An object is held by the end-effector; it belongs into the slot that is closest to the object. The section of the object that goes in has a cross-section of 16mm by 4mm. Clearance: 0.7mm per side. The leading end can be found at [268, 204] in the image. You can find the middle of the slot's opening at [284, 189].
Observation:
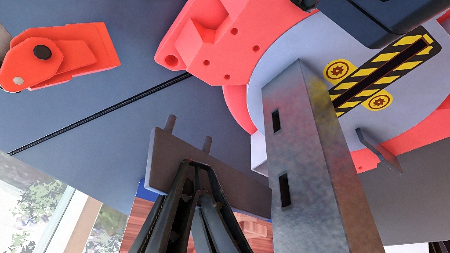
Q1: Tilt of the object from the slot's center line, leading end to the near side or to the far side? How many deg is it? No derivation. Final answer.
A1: 3.1° to the far side
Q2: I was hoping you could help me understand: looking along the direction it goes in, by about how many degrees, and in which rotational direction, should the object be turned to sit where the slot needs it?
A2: 9.2° counterclockwise
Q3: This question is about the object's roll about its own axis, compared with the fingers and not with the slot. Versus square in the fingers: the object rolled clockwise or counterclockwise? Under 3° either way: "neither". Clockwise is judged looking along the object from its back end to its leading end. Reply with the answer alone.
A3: Clockwise
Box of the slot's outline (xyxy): [278, 172, 291, 208]
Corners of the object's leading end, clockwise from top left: [266, 190], [272, 188], [271, 220], [265, 221]
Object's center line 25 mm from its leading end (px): [231, 186]
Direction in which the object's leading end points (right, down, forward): [0.74, 0.46, 0.49]
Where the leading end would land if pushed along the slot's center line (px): [277, 208]
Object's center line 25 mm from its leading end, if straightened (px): [229, 186]
